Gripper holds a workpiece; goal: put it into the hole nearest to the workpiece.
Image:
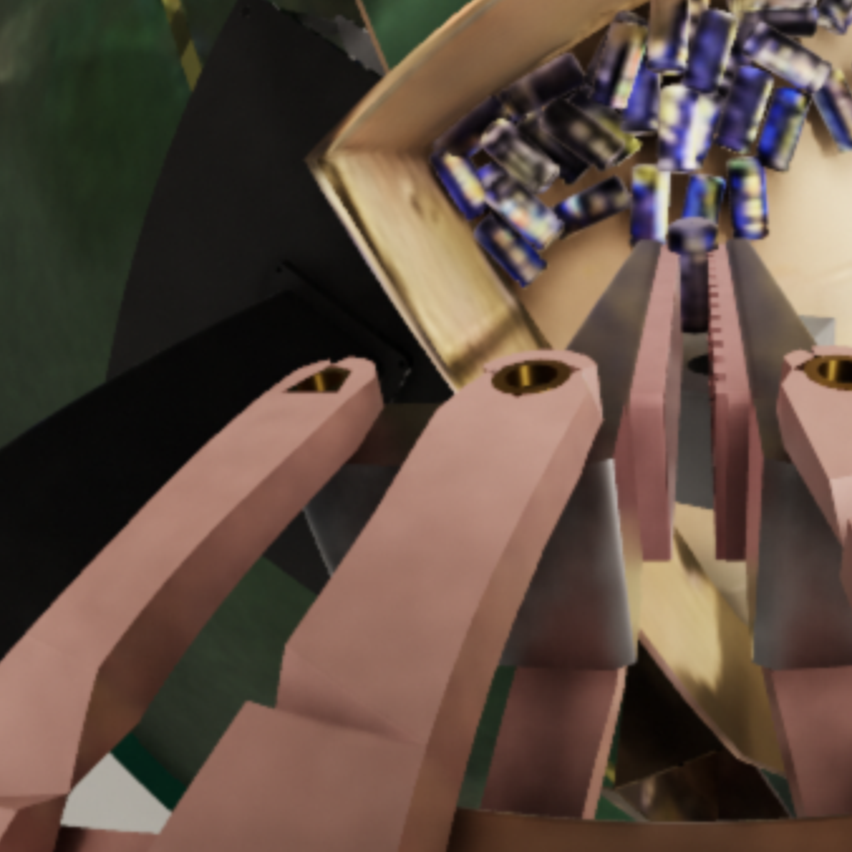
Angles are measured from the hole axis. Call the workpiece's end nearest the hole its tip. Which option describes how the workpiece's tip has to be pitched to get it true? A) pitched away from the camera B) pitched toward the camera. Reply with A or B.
B

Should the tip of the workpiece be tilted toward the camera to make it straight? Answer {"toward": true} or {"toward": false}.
{"toward": true}

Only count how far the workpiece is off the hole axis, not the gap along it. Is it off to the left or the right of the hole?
left
